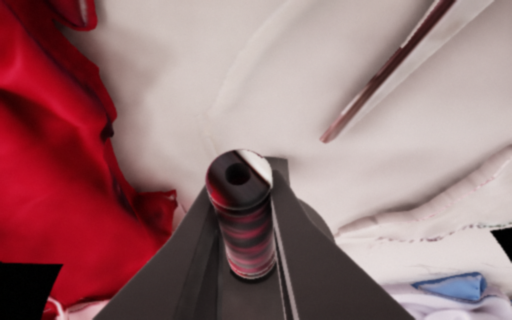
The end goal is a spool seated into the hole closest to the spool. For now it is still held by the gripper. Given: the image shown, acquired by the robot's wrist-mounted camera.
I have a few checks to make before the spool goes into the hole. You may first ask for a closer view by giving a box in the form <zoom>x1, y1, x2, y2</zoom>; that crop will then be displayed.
<zoom>130, 60, 390, 320</zoom>
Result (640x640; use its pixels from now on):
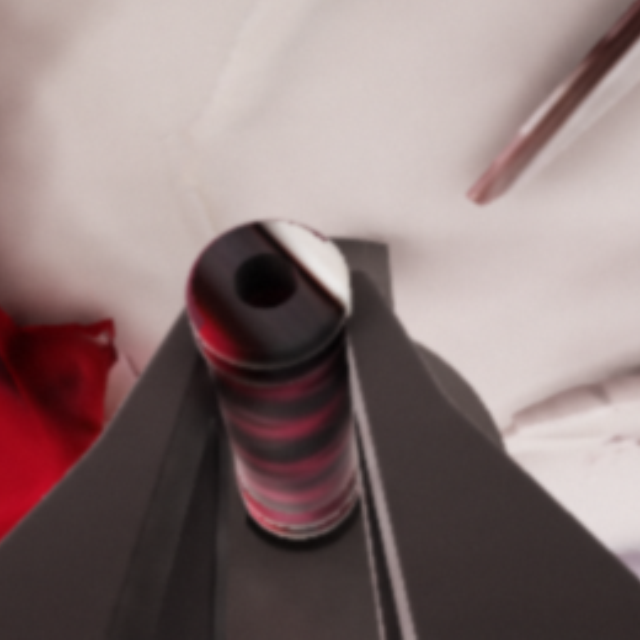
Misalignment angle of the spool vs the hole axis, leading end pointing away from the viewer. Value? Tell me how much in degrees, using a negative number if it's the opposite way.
2
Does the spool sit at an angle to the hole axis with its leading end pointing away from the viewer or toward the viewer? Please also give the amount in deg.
2° away
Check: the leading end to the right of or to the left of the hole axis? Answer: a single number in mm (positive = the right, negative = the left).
0
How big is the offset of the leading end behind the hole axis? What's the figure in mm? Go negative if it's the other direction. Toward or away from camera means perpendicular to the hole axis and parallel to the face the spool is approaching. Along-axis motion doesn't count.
-5
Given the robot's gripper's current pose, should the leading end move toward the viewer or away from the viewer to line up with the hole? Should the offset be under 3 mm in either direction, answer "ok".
Away
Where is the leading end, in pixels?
[300, 481]
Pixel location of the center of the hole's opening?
[301, 489]
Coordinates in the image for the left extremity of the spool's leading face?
[241, 493]
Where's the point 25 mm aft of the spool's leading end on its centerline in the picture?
[287, 405]
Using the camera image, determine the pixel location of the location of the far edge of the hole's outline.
[291, 432]
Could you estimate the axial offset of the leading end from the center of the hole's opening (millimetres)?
15
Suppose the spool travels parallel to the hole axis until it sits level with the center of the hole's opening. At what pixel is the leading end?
[307, 521]
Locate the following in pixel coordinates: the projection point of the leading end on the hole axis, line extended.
[294, 448]
